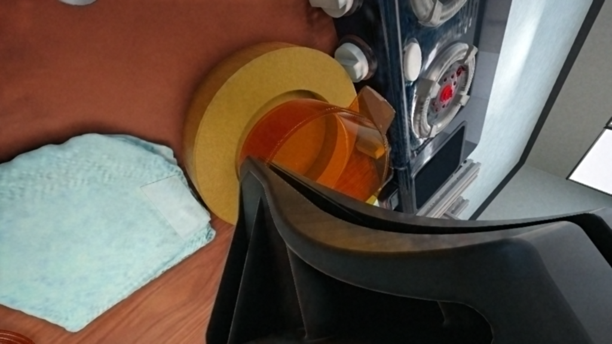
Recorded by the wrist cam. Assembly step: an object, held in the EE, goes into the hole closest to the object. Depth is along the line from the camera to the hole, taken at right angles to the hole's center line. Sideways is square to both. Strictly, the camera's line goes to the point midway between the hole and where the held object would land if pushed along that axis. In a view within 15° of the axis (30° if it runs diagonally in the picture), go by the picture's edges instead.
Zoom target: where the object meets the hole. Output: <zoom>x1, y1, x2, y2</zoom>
<zoom>150, 10, 390, 250</zoom>
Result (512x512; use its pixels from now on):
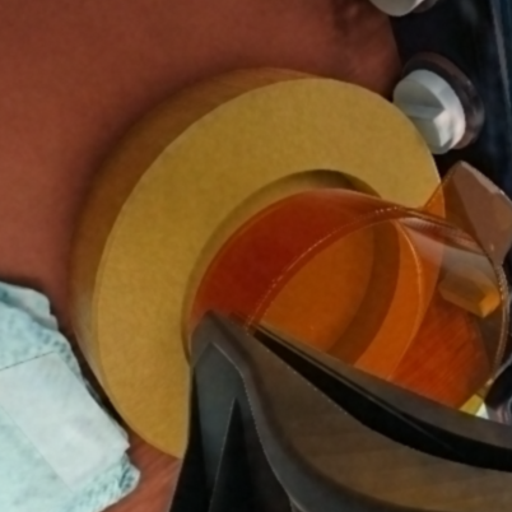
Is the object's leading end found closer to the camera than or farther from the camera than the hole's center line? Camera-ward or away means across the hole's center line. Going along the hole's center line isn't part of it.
closer
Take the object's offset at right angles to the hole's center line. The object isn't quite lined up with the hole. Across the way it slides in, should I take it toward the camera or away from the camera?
away
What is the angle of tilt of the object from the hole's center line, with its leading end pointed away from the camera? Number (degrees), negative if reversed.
9.2
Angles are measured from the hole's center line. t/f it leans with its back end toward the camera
true
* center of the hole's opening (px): [303, 301]
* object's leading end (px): [318, 322]
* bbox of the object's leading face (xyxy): [187, 187, 422, 434]
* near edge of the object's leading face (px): [218, 248]
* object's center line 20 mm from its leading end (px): [351, 348]
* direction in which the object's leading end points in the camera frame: [-0.50, -0.41, 0.77]
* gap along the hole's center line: 15 mm
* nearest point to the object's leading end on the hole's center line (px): [330, 320]
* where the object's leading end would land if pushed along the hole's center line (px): [292, 302]
